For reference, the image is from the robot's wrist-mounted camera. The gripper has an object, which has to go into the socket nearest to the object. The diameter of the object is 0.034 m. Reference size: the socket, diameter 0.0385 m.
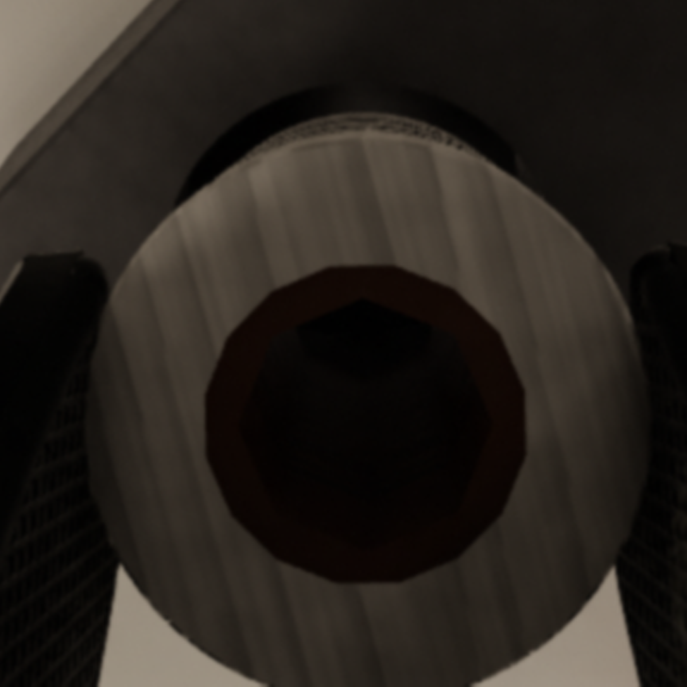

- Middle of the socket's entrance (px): (359, 273)
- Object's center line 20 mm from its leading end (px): (363, 338)
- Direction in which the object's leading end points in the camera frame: [0.03, -0.03, 1.00]
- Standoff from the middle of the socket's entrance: 6.7 mm
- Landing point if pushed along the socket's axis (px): (361, 268)
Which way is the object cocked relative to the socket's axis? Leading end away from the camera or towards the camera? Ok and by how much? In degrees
14 degrees away
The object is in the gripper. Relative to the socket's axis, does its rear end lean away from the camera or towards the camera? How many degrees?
14 degrees towards
